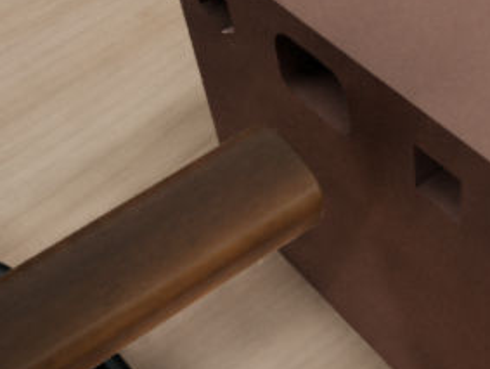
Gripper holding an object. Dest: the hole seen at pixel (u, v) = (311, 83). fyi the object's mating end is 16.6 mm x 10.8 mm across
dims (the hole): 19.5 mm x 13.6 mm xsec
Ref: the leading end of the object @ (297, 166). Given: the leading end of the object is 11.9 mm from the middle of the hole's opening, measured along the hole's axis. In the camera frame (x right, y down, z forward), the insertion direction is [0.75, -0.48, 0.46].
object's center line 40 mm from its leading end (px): (41, 327)
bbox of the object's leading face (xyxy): [265, 117, 332, 214]
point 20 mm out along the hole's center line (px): (205, 145)
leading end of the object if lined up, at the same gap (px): (250, 118)
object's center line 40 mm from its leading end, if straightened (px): (42, 328)
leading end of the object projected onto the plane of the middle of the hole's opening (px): (359, 127)

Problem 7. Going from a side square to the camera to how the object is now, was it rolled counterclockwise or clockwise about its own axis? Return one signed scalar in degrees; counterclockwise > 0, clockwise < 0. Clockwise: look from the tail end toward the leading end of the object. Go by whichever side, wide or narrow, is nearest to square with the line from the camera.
22

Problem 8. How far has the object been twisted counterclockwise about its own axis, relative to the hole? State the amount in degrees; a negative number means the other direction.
-17

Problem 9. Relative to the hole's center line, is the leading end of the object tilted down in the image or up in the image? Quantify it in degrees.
0°

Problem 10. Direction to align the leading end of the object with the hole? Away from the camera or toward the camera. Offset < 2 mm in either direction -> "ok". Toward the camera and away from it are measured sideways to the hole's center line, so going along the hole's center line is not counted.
away

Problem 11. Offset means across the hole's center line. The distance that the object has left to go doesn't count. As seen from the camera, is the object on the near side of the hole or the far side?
near
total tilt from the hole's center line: 0°
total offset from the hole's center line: 12.2 mm
